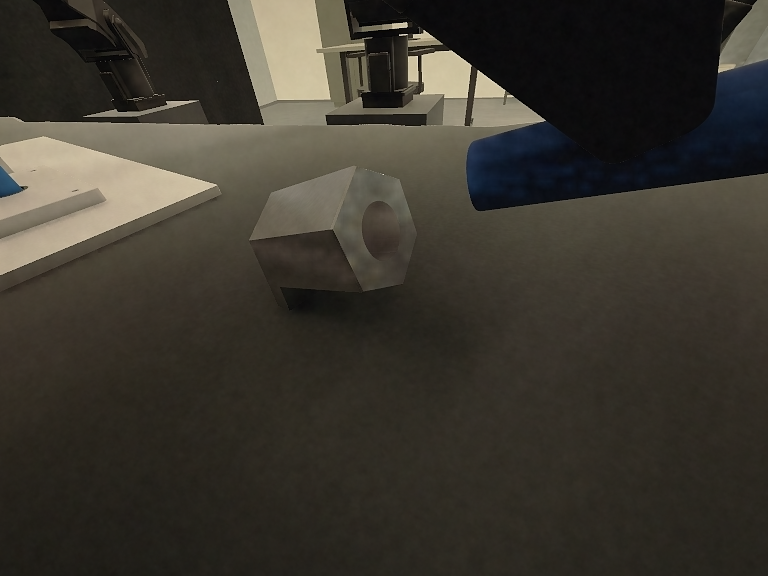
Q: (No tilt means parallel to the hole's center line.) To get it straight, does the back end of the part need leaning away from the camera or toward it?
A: Toward the camera

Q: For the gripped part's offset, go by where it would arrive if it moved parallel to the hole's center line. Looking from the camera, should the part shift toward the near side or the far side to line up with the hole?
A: Near side

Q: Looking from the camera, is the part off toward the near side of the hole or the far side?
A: Far side

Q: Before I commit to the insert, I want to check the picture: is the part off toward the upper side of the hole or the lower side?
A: It's off toward the upper side in the picture.

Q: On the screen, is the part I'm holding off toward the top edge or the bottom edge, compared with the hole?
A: top

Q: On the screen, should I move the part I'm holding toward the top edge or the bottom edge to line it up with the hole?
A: bottom
